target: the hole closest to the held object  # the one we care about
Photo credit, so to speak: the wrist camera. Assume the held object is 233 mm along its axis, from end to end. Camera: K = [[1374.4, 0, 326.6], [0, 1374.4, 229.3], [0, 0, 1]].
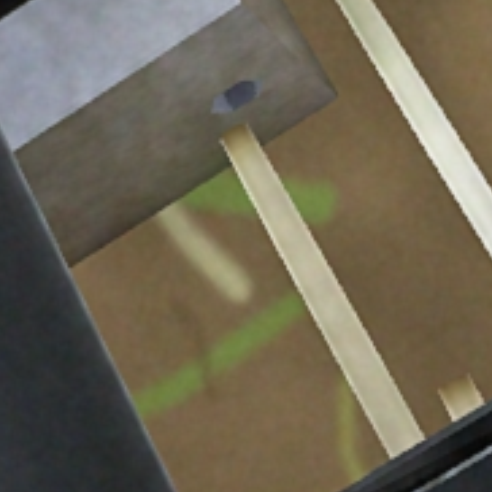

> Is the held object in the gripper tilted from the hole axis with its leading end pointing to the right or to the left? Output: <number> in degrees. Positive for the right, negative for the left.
-1
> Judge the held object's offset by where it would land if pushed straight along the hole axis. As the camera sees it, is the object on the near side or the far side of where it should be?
the far side
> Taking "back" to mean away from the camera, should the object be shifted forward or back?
forward
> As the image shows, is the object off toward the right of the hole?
No
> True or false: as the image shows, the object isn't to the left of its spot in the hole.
False
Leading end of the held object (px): (233, 131)
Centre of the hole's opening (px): (237, 96)
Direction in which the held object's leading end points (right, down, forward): [-0.49, -0.84, 0.24]
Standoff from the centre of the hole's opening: 2.3 mm
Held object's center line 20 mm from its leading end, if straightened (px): (305, 261)
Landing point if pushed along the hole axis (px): (225, 117)
